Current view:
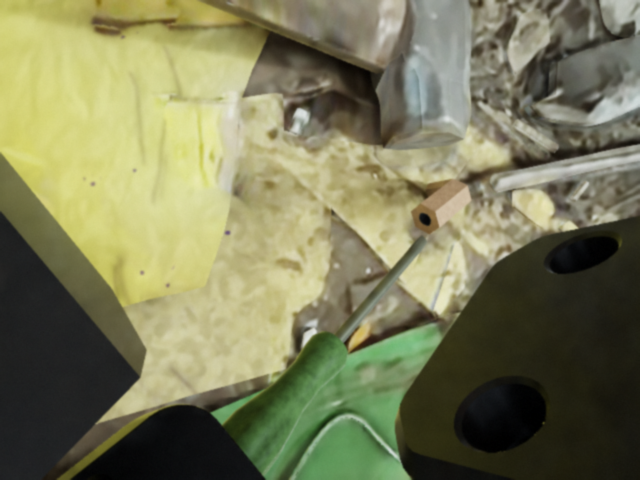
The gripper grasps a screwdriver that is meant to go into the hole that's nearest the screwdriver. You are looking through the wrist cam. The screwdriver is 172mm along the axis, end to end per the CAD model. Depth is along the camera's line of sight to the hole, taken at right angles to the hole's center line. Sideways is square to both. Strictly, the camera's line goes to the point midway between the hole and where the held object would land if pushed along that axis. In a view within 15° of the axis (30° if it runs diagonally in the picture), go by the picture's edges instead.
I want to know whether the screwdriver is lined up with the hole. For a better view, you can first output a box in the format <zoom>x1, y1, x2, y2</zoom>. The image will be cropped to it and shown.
<zoom>370, 170, 470, 270</zoom>
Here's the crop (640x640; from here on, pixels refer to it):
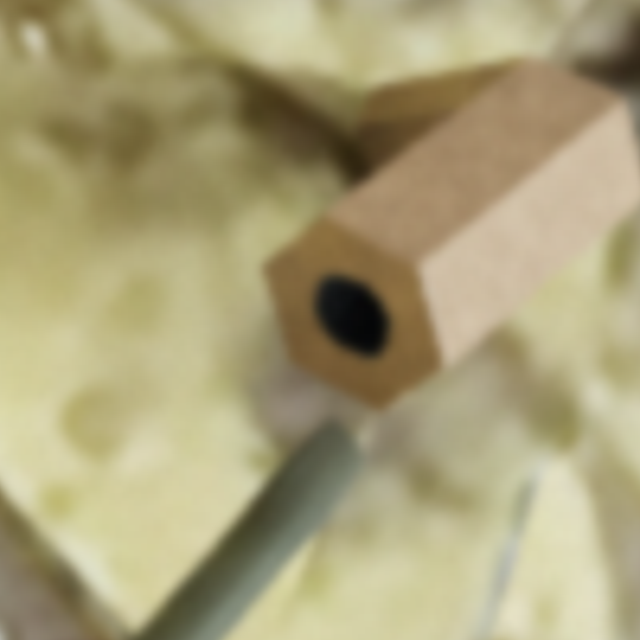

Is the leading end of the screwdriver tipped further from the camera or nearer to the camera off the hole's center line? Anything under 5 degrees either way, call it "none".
none

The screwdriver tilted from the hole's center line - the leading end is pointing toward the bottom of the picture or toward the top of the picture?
Up

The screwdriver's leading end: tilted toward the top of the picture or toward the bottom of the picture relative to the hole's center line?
Up
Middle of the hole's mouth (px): (351, 315)
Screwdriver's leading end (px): (349, 439)
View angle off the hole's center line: 44 degrees
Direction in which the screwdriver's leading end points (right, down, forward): [0.60, -0.54, 0.59]
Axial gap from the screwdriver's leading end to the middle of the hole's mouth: 9.5 mm
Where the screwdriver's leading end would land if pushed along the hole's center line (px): (420, 379)
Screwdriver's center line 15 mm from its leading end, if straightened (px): (229, 541)
